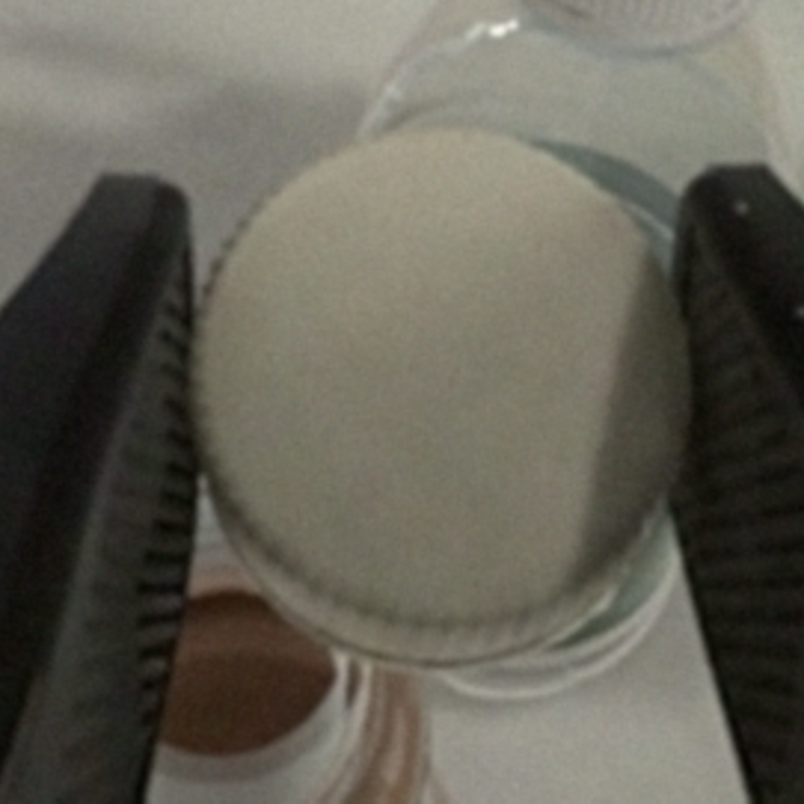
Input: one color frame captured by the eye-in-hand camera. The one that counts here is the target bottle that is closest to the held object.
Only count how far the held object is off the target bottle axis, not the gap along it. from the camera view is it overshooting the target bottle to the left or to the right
to the right

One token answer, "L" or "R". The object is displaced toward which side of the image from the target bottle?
R

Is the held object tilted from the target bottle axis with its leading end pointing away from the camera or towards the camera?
away

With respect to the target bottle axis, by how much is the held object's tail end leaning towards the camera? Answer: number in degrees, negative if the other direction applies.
11.6
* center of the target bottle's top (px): (222, 620)
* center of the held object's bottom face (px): (432, 423)
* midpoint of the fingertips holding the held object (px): (433, 277)
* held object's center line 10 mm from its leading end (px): (436, 380)
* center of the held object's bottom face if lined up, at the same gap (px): (213, 415)
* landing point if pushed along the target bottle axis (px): (402, 626)
